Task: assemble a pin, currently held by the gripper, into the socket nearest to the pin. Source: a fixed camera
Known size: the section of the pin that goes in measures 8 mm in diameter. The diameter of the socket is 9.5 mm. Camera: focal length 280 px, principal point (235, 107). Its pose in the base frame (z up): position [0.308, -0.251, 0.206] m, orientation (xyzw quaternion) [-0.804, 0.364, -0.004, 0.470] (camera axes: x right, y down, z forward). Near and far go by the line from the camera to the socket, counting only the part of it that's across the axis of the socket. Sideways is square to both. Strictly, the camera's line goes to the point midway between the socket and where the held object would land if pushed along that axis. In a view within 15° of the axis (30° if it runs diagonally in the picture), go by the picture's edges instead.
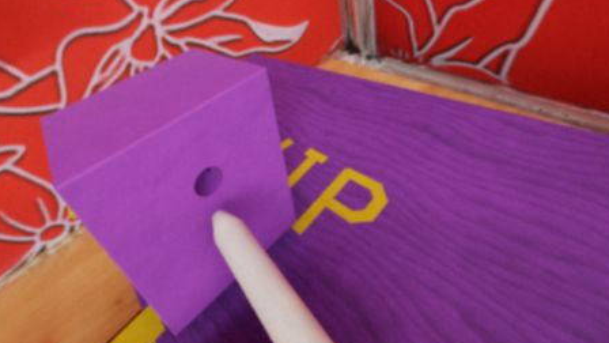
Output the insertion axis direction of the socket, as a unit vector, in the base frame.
[0.00, 1.00, 0.00]
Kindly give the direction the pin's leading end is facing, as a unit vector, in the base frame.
[0.13, 0.99, -0.02]
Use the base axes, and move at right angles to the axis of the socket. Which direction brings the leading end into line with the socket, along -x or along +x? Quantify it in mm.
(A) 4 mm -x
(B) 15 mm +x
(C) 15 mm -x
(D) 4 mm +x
D
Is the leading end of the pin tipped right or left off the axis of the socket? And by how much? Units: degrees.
7° right
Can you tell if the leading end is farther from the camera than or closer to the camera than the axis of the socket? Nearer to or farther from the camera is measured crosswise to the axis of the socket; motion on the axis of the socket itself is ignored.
farther
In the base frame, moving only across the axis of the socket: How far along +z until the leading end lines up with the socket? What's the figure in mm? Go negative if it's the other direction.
+2
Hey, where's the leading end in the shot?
(218, 215)
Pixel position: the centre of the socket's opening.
(209, 181)
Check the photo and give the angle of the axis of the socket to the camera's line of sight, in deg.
45
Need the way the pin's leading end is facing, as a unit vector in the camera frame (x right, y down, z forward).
[-0.48, -0.35, 0.80]
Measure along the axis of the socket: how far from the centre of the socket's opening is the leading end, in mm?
10 mm
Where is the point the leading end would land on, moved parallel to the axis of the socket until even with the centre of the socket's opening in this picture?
(200, 196)
